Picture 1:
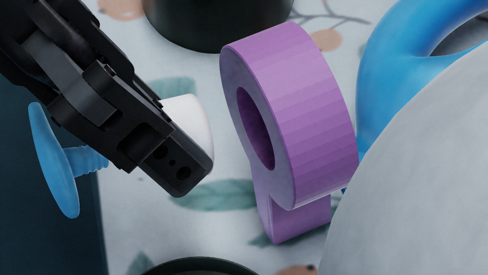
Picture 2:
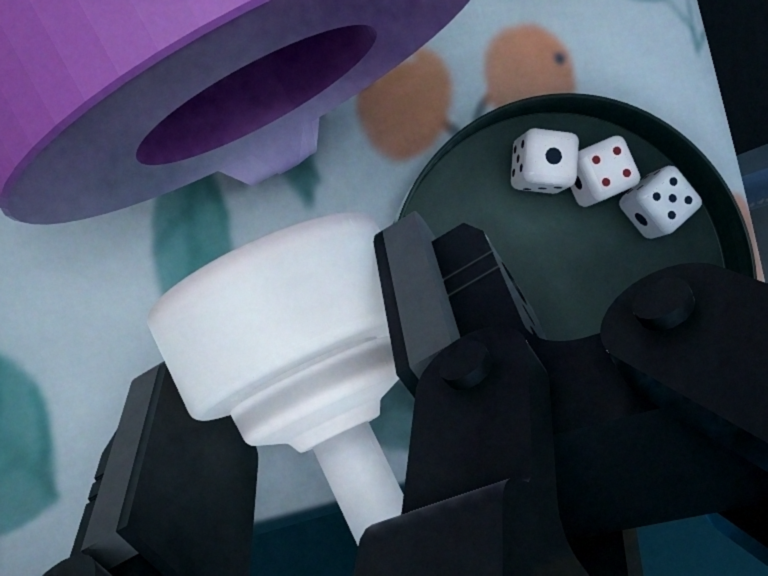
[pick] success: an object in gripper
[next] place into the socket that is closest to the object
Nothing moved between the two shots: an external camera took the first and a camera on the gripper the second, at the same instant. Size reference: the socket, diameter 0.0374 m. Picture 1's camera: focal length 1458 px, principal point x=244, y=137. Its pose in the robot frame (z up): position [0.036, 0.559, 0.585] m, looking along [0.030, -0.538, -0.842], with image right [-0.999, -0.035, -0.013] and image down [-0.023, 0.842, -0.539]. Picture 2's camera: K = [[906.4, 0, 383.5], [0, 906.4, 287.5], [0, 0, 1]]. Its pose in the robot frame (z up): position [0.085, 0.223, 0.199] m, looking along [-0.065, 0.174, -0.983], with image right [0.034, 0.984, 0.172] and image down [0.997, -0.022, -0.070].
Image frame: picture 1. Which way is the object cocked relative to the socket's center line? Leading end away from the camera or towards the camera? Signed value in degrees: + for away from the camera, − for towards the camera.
7
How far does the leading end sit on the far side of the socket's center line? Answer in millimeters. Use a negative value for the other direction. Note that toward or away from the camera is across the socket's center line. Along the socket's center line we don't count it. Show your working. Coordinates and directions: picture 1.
Picture 1: leading end at x=199, y=134, socket at x=255, y=128
Picture 2: leading end at x=262, y=271, socket at x=258, y=98
Let g be the gap along the axis, d the offset away from picture 1's camera, and s the offset downward in picture 1
s ≈ -6.6 mm
In picture 1 it looks 22.7 mm out along the axis: 0.97 g + 0.23 d = 22.7
In picture 2 it looks -11.4 mm across the axis (right is positive): -0.65 d + 0.76 s = -11.4
Solving: g = 21.1 mm, d = 9.8 mm
=> 9.8
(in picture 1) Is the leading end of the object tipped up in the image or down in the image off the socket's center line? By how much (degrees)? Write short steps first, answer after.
Leading end at x=199, y=134
50 mm back along its center line: x=85, y=160
If it were straight, that would be at x=89, y=178
The difference has a component of 18.2 px up in the image
At about 2.44 px/mm, that's 18.2 / 2.44 = 7.5 mm
Its back end leans asin(7.5 / 50) = 9° that way, so its leading end points down in the image
=> down, 9 degrees
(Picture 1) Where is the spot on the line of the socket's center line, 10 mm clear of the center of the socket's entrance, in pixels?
x=233, y=137
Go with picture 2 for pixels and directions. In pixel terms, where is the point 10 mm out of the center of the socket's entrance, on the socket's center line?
x=293, y=162
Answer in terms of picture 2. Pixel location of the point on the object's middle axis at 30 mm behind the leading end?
x=354, y=462
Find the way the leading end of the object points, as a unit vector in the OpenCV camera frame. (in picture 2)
[-0.44, -0.88, 0.16]
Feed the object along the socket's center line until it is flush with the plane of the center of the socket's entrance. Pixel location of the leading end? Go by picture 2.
x=191, y=141
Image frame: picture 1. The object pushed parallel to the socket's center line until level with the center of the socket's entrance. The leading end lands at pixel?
x=244, y=116
